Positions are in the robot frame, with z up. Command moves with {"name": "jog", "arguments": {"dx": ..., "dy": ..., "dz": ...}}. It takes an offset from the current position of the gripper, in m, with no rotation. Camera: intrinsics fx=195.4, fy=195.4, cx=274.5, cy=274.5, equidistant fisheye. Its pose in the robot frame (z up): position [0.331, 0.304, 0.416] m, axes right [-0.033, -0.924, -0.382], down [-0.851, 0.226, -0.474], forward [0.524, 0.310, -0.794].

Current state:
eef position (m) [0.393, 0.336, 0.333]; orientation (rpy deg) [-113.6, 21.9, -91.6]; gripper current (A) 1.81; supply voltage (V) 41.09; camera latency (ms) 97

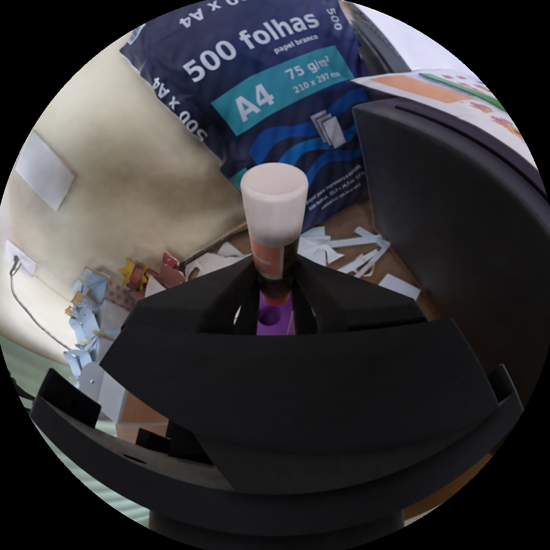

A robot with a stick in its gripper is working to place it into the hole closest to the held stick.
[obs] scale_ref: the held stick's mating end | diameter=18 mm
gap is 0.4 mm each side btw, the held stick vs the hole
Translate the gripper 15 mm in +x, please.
{"name": "jog", "arguments": {"dx": 0.015, "dy": 0.000, "dz": 0.000}}
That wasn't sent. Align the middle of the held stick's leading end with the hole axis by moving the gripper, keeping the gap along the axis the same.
{"name": "jog", "arguments": {"dx": -0.002, "dy": 0.005, "dz": 0.002}}
